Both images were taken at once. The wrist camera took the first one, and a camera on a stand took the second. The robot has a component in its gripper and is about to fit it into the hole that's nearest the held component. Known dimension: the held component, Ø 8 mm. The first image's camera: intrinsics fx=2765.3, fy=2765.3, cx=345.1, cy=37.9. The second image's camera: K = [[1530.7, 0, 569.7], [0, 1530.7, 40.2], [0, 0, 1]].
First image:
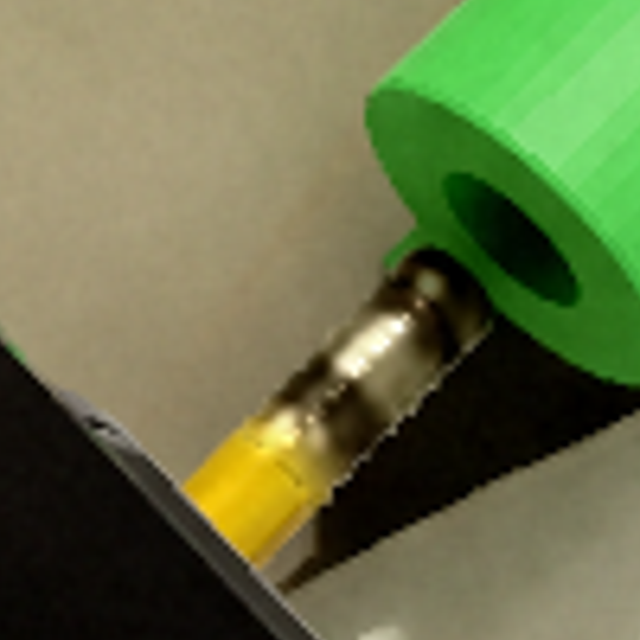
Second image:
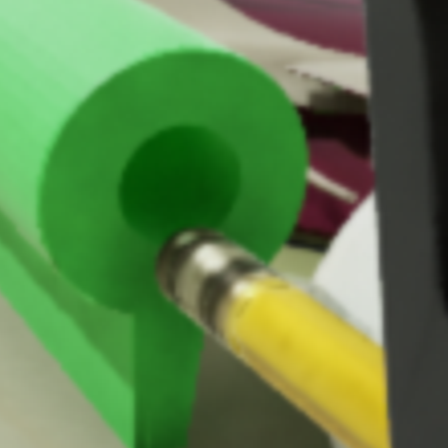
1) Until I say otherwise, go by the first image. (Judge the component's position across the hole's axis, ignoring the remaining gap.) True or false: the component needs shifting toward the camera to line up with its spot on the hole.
True
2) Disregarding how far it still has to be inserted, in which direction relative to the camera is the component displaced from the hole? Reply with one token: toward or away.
away
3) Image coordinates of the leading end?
(457, 281)
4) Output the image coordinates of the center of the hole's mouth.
(510, 239)
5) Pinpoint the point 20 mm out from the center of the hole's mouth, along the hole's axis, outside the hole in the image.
(308, 444)
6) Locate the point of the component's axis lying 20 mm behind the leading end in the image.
(263, 483)
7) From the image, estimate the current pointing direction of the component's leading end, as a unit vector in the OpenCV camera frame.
[0.67, -0.65, 0.35]
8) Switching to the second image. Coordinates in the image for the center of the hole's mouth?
(181, 185)
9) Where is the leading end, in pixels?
(189, 261)
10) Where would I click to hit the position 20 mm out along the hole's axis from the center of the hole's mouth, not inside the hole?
(265, 251)
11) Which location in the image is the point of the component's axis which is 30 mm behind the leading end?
(331, 369)
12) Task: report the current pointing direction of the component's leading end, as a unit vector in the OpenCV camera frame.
[-0.59, -0.18, 0.79]
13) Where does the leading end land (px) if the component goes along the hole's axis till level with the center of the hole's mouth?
(179, 252)
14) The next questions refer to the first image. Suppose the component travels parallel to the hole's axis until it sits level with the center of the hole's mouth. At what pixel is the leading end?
(483, 255)
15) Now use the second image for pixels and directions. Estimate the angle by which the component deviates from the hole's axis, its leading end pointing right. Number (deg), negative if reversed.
-1
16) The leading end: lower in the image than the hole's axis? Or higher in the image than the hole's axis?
lower
